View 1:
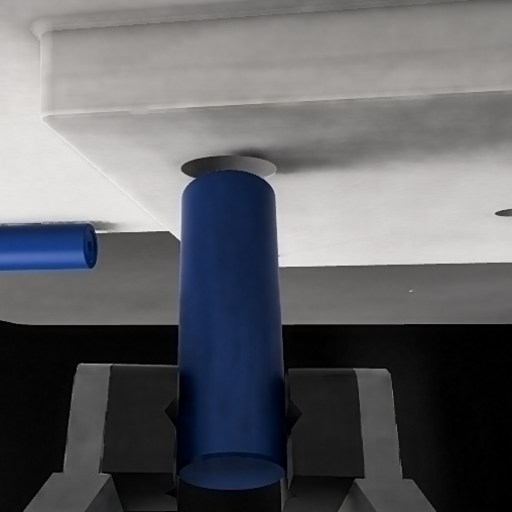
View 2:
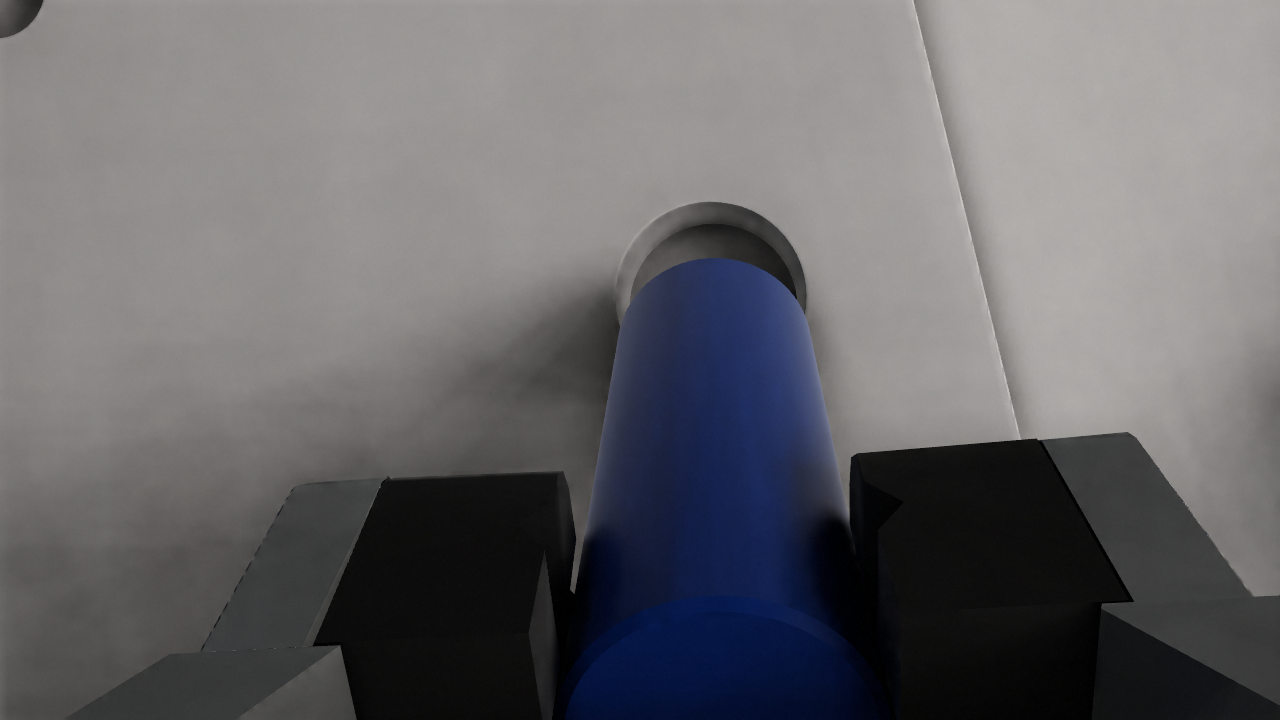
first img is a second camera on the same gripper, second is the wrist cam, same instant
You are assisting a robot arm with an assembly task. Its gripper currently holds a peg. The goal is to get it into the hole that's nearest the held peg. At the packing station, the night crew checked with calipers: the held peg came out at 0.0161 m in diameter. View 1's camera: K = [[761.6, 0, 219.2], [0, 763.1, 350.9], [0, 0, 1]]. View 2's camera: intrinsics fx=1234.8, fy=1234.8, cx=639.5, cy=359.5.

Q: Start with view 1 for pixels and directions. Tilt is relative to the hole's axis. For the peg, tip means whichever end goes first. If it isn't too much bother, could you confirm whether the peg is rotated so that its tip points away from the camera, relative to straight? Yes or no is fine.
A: Yes
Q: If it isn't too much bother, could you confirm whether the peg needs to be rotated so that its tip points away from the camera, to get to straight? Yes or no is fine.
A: No
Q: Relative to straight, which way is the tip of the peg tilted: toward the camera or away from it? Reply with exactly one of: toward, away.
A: away
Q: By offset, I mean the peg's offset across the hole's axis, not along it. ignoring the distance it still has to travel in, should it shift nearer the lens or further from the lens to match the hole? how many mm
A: further from the lens, 4.8 mm
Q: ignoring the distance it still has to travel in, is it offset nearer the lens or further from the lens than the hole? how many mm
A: nearer the lens, 4.8 mm
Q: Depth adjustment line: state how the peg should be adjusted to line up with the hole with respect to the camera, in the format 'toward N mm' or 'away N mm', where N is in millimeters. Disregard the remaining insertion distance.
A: away 4.8 mm
